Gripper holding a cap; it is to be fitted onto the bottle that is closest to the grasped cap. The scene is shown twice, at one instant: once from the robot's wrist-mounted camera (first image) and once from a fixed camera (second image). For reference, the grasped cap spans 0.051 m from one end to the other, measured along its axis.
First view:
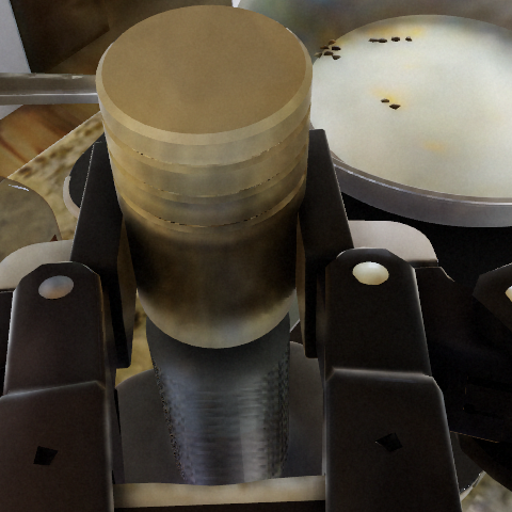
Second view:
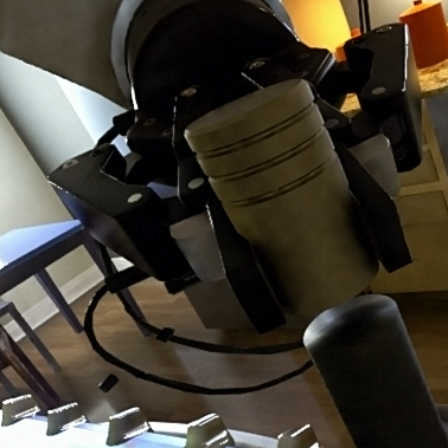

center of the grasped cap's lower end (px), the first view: (217, 276)
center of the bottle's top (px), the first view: (217, 321)
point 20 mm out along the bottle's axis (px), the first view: (210, 262)
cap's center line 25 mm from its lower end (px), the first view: (211, 186)
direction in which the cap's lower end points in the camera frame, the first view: [0.05, 0.74, 0.67]
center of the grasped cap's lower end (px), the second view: (328, 282)
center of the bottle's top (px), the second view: (350, 322)
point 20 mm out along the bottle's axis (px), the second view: (324, 264)
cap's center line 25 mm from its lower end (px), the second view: (290, 202)
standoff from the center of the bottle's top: 14.7 mm
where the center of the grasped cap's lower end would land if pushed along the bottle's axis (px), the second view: (347, 324)
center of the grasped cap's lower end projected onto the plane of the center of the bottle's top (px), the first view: (221, 319)
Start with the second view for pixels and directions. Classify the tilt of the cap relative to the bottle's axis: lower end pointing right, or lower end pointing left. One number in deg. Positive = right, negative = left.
1
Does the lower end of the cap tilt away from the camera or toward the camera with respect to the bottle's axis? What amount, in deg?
1 deg away
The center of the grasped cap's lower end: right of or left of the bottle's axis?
left
